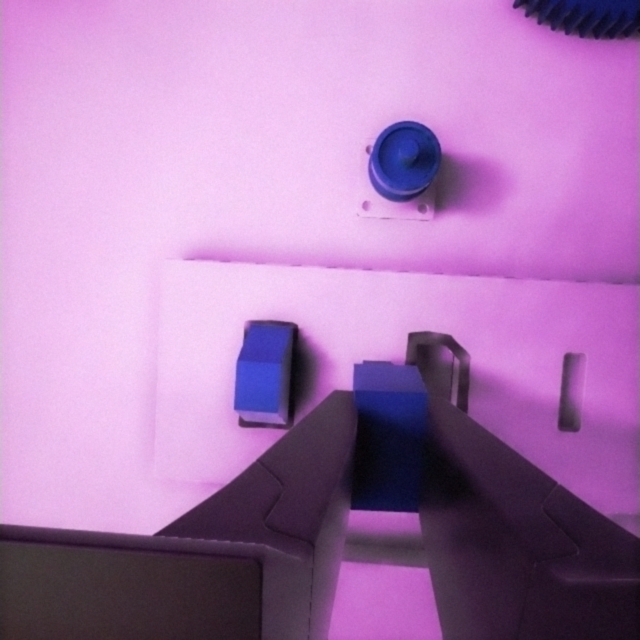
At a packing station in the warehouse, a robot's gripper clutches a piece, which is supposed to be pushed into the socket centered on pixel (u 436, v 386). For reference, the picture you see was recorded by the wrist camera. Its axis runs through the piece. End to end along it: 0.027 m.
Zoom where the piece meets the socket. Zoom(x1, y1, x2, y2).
zoom(230, 270, 500, 540)
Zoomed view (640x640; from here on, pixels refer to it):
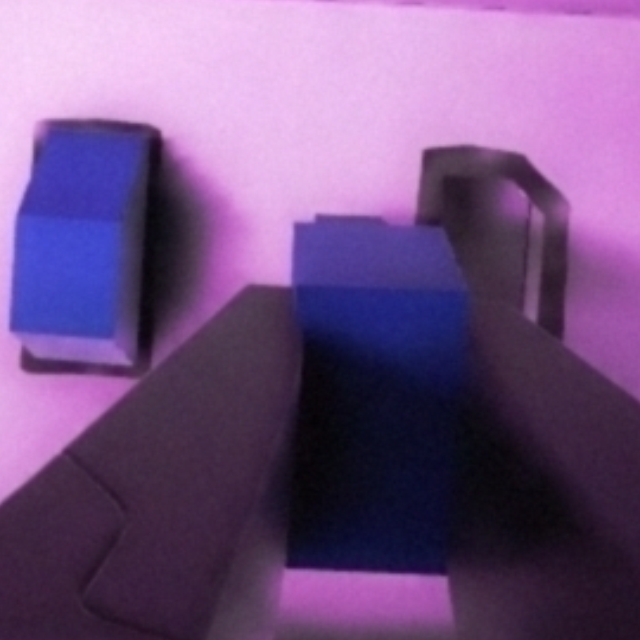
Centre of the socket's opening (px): (488, 275)
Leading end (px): (355, 307)
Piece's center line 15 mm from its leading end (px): (365, 370)
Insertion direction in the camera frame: [0.06, -0.07, 1.00]
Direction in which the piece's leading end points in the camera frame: [0.04, -0.20, 0.98]
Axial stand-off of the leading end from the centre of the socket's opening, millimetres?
Can't tell exactly from nearly end-on: about 0 to 13 mm. A side view would help.
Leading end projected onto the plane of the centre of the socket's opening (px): (352, 290)
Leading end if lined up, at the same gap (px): (500, 292)
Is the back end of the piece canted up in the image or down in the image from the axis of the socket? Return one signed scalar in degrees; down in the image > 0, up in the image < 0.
7
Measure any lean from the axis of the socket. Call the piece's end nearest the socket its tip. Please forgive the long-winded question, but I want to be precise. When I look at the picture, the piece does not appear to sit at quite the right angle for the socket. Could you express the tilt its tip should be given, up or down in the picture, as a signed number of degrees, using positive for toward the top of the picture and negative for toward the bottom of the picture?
-7°
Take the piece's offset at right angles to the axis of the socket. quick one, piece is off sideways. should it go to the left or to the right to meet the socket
to the right
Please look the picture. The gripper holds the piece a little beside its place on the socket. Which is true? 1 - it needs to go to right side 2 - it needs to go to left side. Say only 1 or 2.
1
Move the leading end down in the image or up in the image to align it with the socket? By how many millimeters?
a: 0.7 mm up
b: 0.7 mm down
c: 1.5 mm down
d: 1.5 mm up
d
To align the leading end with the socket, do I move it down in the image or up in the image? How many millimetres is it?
1.5 mm up
